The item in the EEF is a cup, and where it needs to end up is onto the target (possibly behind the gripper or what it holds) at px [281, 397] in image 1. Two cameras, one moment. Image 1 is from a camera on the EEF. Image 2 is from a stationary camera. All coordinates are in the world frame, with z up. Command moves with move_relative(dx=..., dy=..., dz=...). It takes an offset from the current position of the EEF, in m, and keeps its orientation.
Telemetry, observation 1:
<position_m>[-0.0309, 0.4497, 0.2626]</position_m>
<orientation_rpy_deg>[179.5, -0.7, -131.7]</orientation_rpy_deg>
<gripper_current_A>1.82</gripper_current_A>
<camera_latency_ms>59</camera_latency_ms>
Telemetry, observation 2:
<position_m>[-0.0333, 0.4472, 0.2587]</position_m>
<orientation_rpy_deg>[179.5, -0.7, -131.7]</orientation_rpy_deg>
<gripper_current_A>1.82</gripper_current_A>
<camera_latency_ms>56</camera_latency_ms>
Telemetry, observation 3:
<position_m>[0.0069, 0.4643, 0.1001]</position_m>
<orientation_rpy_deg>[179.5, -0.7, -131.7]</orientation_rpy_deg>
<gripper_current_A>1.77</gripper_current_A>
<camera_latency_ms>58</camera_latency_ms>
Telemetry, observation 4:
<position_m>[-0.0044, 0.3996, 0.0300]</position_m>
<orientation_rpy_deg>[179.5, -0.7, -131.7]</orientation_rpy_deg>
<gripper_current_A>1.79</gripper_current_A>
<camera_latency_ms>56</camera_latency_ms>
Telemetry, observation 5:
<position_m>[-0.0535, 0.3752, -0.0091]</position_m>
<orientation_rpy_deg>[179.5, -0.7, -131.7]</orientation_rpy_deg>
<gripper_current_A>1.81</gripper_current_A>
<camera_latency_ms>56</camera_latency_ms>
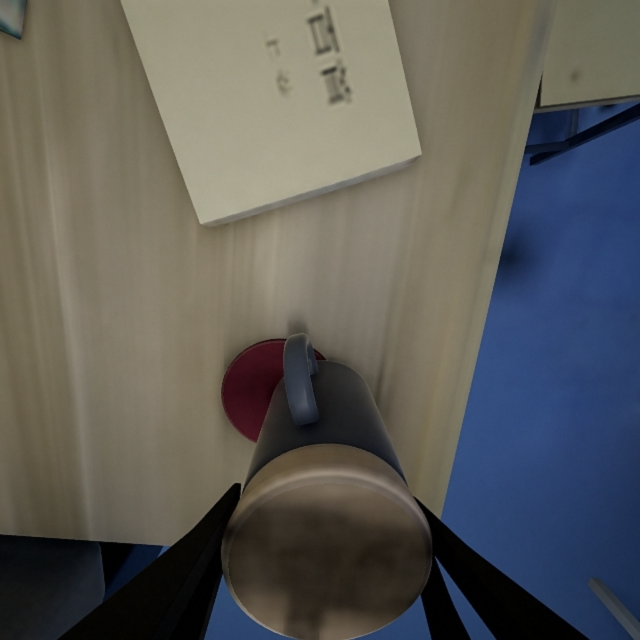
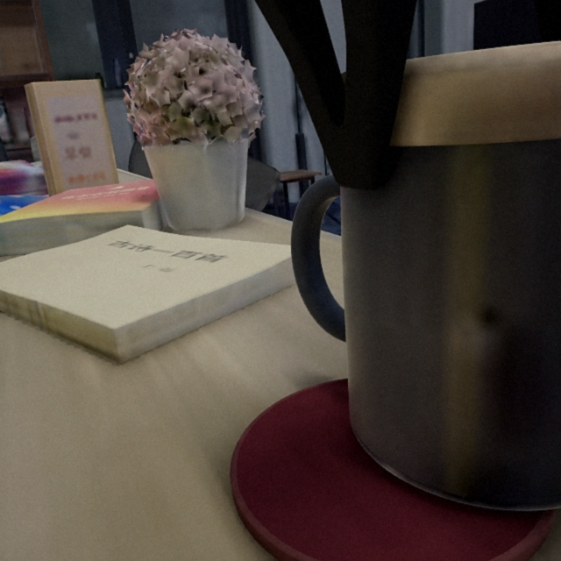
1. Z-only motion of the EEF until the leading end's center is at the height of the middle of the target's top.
move_relative(dx=0.0000, dy=0.0000, dz=-0.0018)
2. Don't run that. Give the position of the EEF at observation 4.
[-0.0044, 0.3996, 0.0300]
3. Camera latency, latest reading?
56 ms
